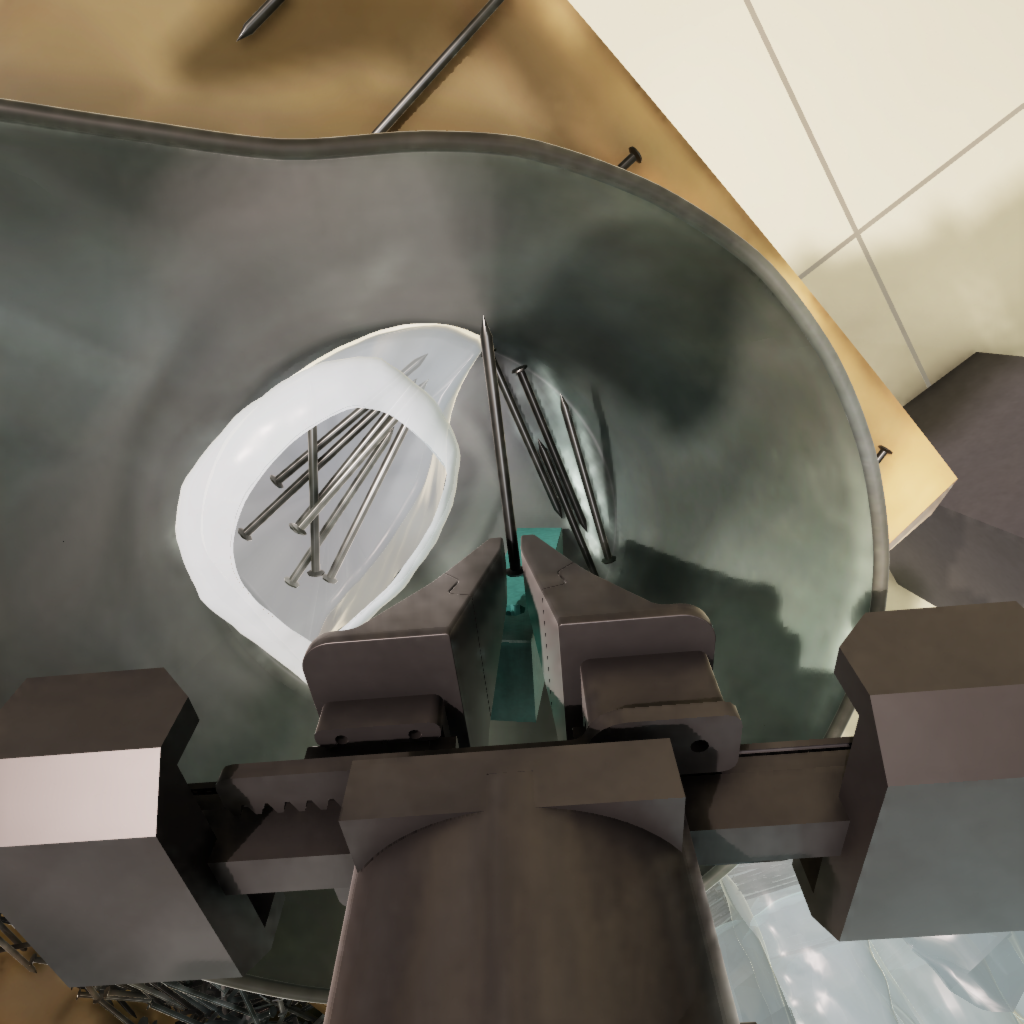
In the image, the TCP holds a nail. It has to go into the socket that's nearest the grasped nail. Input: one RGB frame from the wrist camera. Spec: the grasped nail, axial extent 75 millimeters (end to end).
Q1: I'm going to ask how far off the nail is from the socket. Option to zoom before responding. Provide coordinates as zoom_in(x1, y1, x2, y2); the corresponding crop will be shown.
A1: zoom_in(410, 440, 610, 640)
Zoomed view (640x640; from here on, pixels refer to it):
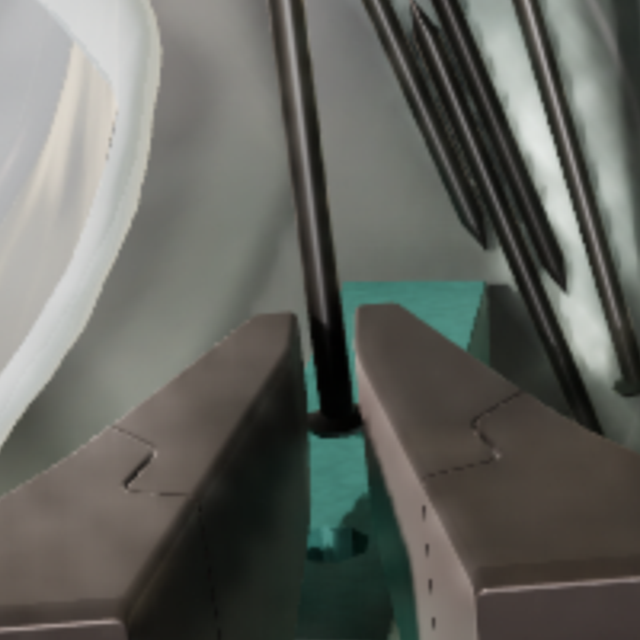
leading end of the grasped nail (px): [339, 426]
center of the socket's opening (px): [330, 544]
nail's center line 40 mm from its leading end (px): [287, 12]
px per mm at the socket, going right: 10.4
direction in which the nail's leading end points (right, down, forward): [0.12, 0.94, 0.33]
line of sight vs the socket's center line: 63 deg
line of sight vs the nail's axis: 66 deg
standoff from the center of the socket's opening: 12.9 mm
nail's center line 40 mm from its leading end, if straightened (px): [312, 9]
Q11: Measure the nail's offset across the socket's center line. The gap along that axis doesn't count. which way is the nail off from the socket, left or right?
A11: right
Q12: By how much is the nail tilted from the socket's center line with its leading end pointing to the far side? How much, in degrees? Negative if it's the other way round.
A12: 0
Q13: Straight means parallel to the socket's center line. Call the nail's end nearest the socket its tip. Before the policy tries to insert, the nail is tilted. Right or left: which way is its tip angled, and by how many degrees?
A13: Right, 3 degrees
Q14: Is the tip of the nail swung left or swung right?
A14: It's swung right.
